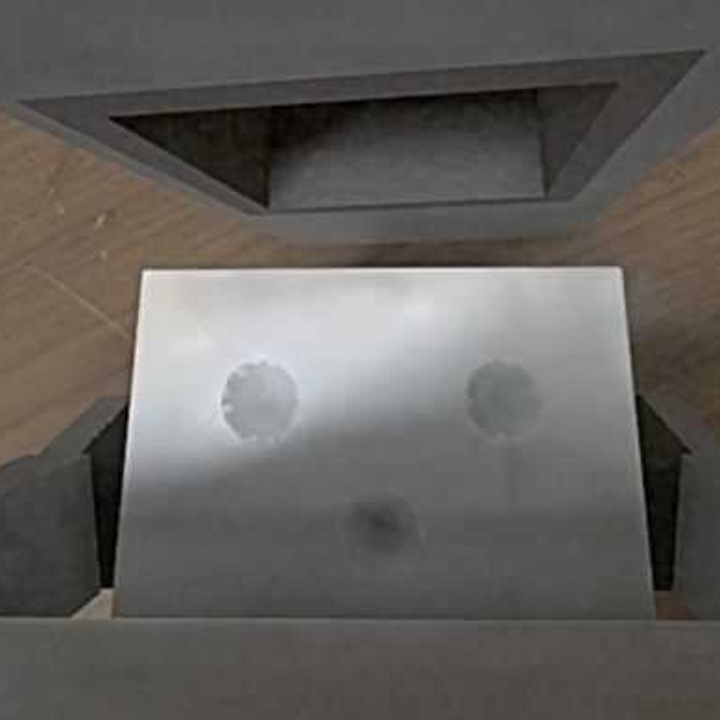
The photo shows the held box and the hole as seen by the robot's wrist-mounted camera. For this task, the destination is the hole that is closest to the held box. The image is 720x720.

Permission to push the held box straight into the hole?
Not yet. Turn the held box 6° counterclockwise, as seen from its tail end. Then slide it straight in.
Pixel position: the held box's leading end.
(385,284)
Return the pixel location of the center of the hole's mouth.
(383,167)
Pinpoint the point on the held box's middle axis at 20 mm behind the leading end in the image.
(386,421)
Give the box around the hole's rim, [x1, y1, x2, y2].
[104, 81, 620, 209]
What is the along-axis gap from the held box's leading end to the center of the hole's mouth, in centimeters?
1.87
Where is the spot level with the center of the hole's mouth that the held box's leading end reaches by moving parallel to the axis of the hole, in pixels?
(383,167)
